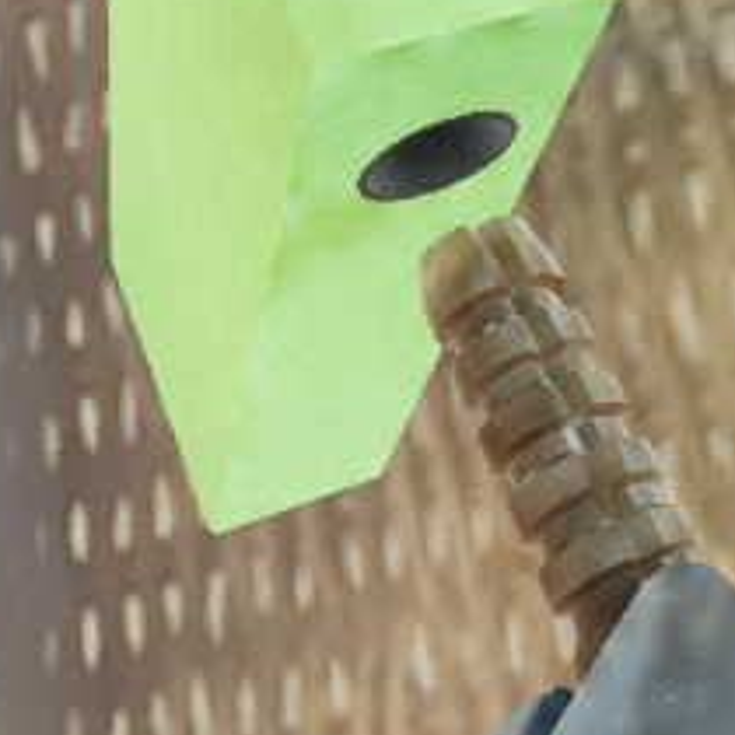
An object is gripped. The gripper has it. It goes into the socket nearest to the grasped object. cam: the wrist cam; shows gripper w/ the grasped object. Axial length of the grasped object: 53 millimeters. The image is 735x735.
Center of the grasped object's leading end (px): x=468, y=243
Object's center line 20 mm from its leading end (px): x=600, y=524
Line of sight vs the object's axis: 66°
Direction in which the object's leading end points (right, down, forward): [-0.41, -0.83, 0.37]
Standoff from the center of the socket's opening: 7.4 mm
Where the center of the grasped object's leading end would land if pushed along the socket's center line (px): x=425, y=144
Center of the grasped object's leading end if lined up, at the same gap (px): x=481, y=254
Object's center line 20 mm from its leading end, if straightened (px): x=595, y=533
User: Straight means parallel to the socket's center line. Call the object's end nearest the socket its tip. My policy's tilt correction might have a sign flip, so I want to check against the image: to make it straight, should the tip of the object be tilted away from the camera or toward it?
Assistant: The tip should be tilted toward the camera.
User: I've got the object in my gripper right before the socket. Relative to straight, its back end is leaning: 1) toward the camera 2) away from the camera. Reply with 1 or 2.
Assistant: 1
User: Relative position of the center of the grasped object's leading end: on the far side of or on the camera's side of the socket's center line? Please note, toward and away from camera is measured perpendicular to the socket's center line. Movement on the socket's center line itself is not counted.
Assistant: Camera's side
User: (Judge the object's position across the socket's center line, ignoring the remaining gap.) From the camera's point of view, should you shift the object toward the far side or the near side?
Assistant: The far side
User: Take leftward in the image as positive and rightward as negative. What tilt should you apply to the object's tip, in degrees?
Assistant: -2°
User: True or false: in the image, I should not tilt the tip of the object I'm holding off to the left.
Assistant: True
